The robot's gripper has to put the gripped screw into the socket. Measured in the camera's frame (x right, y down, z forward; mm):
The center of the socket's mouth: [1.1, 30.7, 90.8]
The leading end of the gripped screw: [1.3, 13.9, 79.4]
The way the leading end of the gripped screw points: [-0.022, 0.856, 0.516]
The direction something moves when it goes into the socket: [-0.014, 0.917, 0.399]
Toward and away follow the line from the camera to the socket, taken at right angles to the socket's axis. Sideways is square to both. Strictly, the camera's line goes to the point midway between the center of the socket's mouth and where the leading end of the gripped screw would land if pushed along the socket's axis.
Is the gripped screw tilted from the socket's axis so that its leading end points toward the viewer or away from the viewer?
away
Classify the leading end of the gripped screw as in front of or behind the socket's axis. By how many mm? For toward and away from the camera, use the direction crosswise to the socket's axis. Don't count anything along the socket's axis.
3.8 mm in front
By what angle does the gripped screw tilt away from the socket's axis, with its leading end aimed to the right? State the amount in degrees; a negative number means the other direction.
-0.7
